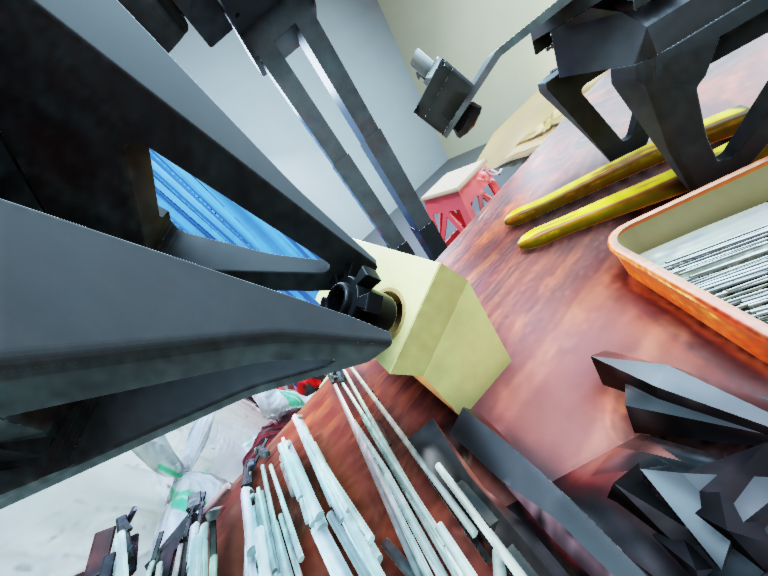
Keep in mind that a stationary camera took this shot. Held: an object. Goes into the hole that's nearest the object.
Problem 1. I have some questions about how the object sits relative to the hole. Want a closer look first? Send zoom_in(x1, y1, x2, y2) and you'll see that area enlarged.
zoom_in(310, 230, 450, 370)
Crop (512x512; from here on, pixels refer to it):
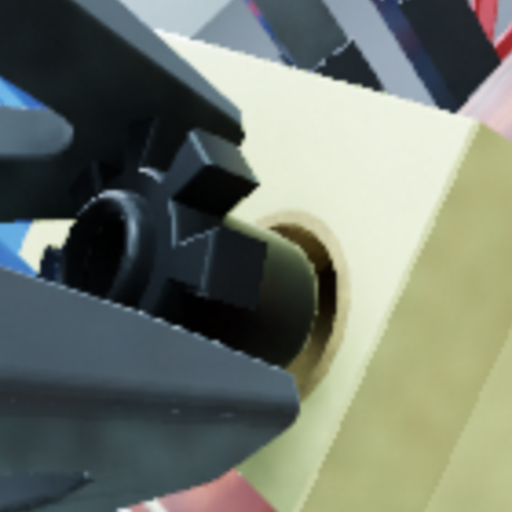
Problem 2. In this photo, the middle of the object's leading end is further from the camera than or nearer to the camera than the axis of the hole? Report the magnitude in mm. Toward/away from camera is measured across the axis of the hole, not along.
Nearer, 3.1 mm
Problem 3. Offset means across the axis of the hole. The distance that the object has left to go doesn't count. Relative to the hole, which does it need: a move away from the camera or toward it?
away
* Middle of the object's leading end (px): (270, 311)
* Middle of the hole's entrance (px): (269, 310)
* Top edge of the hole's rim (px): (294, 223)
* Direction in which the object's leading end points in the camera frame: [0.72, 0.28, 0.63]
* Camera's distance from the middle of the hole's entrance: 8.3 cm
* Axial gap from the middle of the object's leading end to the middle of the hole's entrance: 2.6 mm
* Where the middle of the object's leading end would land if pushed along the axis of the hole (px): (289, 316)
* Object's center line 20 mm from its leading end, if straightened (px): (91, 258)
